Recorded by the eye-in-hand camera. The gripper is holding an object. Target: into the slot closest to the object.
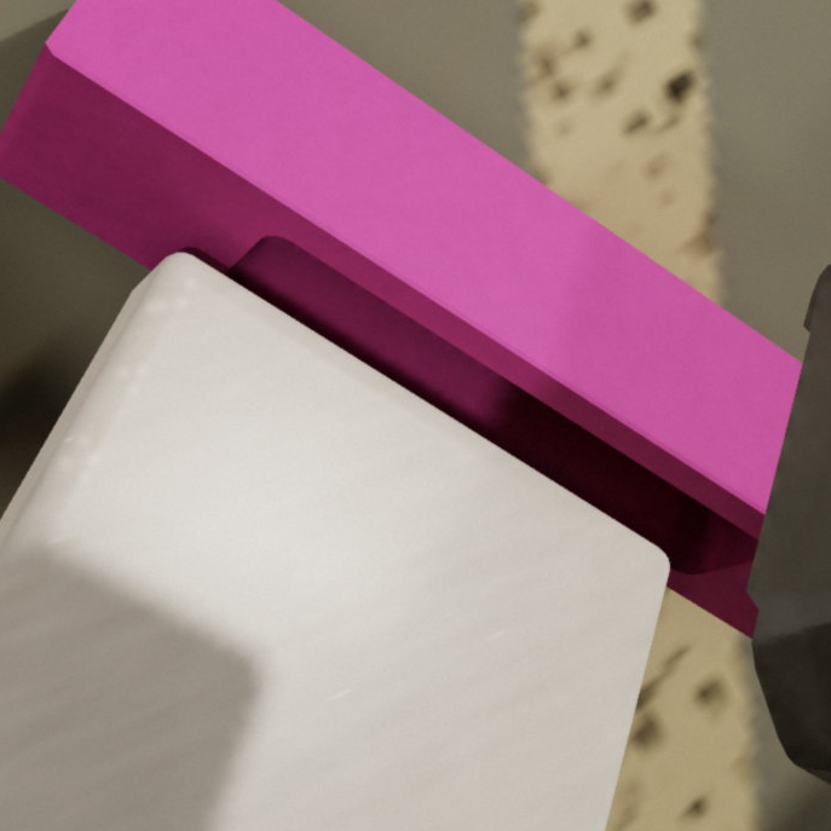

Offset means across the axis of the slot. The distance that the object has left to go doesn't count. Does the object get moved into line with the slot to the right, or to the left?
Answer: right
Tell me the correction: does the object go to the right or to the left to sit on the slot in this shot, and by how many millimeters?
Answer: To the right, 11 millimeters
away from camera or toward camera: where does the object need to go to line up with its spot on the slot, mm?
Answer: toward camera, 2 mm
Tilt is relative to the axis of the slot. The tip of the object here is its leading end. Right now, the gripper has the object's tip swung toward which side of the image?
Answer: Right
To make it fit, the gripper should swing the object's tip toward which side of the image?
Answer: Left
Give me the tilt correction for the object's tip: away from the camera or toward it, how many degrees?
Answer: Away from the camera, 4°
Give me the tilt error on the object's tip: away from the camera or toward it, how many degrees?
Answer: Toward the camera, 4°
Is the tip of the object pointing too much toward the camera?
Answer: Yes
